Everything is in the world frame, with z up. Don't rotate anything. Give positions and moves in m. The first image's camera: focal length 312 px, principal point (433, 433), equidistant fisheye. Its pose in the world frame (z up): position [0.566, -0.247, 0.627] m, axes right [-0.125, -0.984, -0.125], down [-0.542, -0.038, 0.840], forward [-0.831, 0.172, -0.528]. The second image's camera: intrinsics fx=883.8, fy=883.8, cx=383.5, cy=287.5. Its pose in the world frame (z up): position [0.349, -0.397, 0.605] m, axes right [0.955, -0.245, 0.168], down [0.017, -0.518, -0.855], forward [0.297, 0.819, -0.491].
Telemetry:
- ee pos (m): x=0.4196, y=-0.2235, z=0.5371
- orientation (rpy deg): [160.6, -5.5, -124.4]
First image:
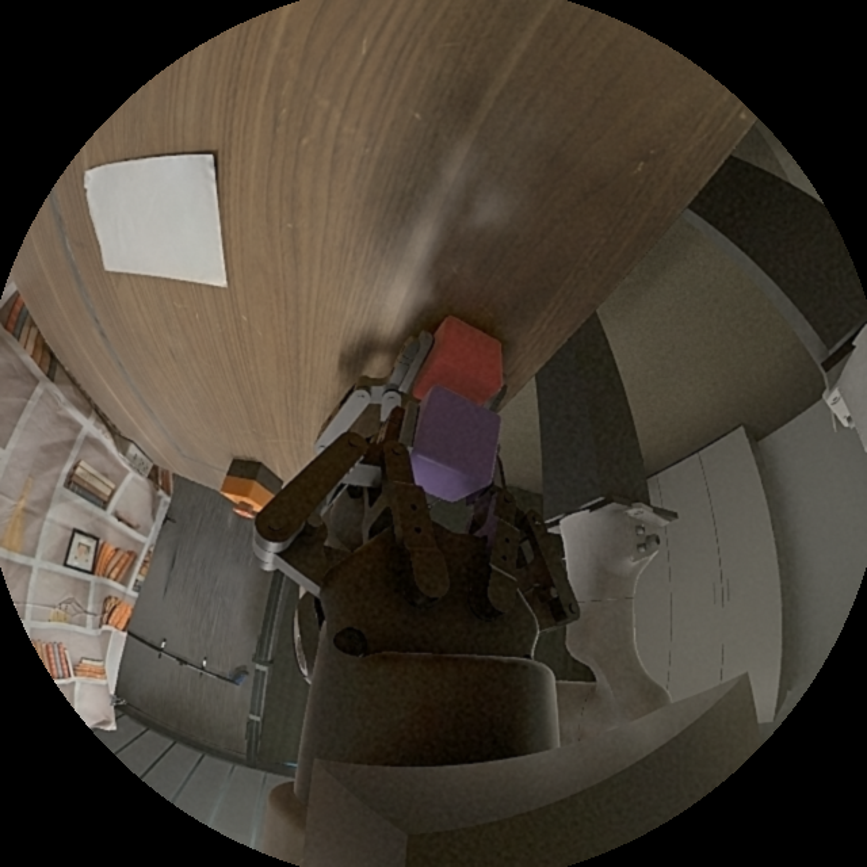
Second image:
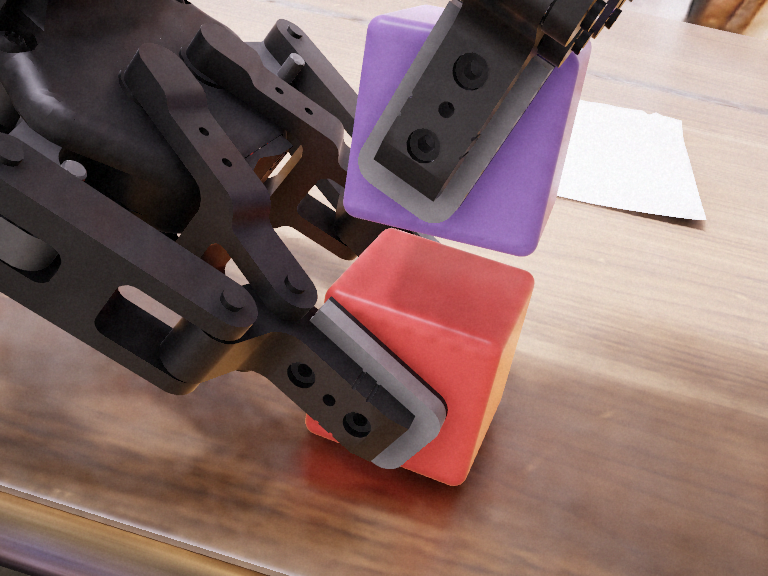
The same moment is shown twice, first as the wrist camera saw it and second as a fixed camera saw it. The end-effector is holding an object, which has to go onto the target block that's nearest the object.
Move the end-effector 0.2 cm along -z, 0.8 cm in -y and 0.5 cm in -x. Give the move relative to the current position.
x=-0.0050, y=-0.0080, z=-0.0020
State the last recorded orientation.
[160.6, -5.5, -124.4]
